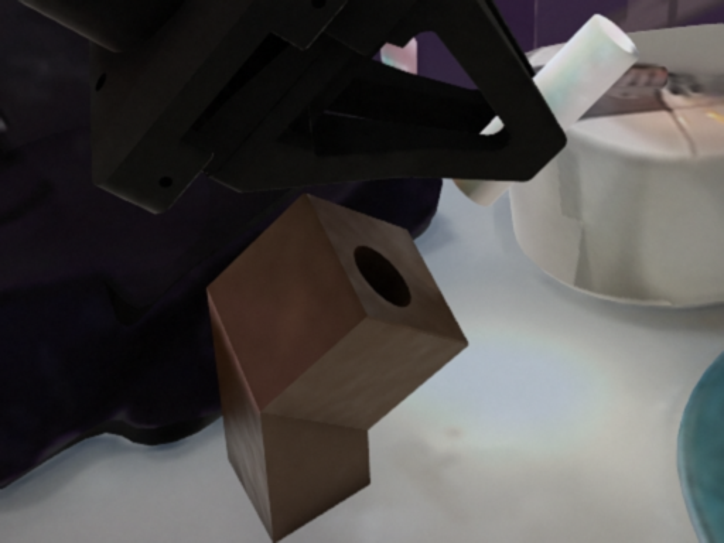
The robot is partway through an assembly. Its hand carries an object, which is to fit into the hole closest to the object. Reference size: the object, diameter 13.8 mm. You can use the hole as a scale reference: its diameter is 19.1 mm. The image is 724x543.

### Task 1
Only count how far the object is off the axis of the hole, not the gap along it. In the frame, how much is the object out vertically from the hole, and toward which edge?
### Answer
2.1 mm, toward the top edge

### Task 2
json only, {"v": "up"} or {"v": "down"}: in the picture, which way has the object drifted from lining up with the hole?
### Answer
{"v": "up"}

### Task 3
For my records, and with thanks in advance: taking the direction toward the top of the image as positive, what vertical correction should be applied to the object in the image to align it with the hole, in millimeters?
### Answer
-2.1 mm

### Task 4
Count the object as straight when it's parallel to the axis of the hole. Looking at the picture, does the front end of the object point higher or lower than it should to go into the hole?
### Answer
lower

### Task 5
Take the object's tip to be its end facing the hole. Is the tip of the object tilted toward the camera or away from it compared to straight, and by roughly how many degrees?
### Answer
Away from the camera, 4°

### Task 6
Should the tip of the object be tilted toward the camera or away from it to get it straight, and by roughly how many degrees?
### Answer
Toward the camera, 4°

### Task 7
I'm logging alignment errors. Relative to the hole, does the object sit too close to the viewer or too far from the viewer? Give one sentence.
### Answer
It sits too far from the viewer.

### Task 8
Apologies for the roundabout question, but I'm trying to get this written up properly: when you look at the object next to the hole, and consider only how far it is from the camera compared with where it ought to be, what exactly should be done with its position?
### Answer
Move it closer to the camera

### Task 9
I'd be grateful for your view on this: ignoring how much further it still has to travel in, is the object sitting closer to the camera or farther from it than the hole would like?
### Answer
farther
